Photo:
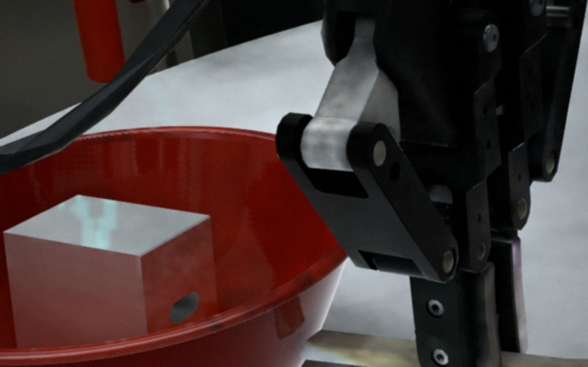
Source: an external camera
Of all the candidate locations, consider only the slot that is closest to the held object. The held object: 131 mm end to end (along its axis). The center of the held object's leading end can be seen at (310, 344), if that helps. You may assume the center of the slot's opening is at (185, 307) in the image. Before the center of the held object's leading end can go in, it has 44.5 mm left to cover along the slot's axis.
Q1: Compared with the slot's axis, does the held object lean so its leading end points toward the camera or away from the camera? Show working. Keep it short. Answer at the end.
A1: If it were straight, the held object would be seen about 60° from end-on
It's seen about 58° from end-on
Its back end leans 60 - 58 = 2° toward the camera, so its leading end points away from the camera
So: Away
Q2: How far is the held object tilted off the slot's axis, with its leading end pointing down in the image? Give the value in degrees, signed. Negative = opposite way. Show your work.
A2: Leading end at (310, 344)
30 mm back along its center line: (402, 354)
If it were straight, that would be at (403, 361)
The difference has a component of 7.6 px up in the image
At about 3.64 px/mm, that's 7.6 / 3.64 = 2.1 mm
Its back end leans asin(2.1 / 30) = 4° that way, so its leading end points down in the image
So: +4
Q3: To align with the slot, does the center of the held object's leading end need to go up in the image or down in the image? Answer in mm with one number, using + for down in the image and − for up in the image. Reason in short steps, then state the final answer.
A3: Leading end at (310, 344), slot at (185, 307)
Gap along the axis ≈ 44.5 mm
Pushed straight in, it lands at (183, 319)
Its miss has a component of 11.9 px down in the image
Scale that way ≈ 3.37 px/mm
Offset = 11.9 / 3.37 = 3.5 mm
So: -3.5
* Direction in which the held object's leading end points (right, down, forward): [-0.84, -0.04, 0.54]
